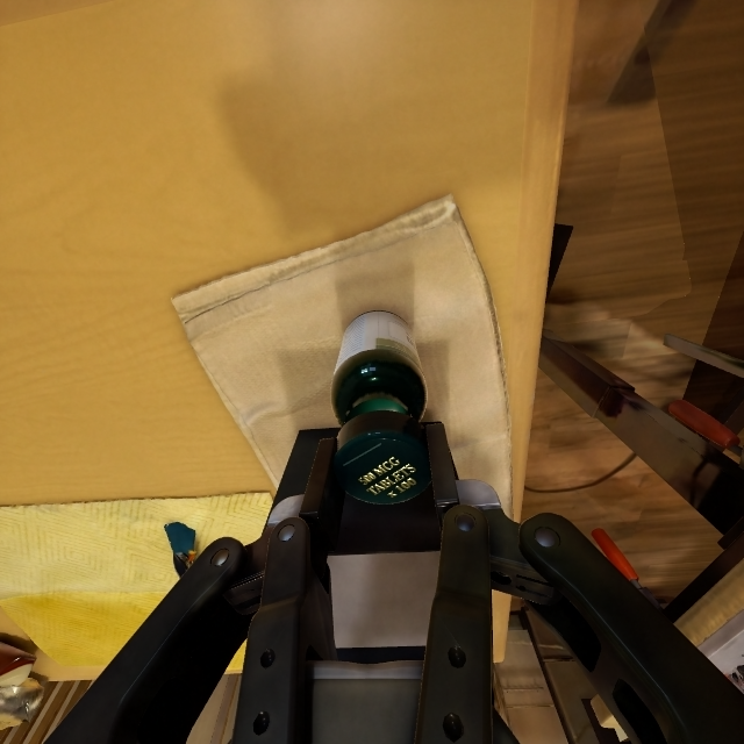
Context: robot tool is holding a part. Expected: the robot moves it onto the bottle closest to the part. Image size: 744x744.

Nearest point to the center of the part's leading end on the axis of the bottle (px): [378, 440]
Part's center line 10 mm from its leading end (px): [383, 464]
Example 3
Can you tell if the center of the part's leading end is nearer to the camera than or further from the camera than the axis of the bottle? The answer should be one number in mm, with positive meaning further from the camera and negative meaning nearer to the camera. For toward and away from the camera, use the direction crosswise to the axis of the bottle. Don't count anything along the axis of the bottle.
+3.5
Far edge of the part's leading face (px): [383, 478]
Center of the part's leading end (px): [383, 446]
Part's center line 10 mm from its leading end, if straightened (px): [383, 463]
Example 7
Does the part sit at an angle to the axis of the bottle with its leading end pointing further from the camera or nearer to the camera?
Nearer
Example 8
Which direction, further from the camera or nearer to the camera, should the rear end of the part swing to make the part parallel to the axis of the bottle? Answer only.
Nearer
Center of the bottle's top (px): [378, 428]
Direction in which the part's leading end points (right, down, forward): [0.02, -0.51, 0.86]
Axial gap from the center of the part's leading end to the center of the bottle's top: 8.0 mm
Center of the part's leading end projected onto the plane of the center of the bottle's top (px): [382, 434]
